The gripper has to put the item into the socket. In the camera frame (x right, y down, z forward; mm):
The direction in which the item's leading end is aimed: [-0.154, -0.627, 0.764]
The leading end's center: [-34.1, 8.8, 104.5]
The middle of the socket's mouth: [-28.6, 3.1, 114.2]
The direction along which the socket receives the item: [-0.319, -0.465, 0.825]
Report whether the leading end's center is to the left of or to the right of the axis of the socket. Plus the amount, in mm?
Left, 8.9 mm
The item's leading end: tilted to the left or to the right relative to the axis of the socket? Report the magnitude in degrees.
Right, 9°
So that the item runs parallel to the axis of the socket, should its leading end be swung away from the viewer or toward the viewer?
Away
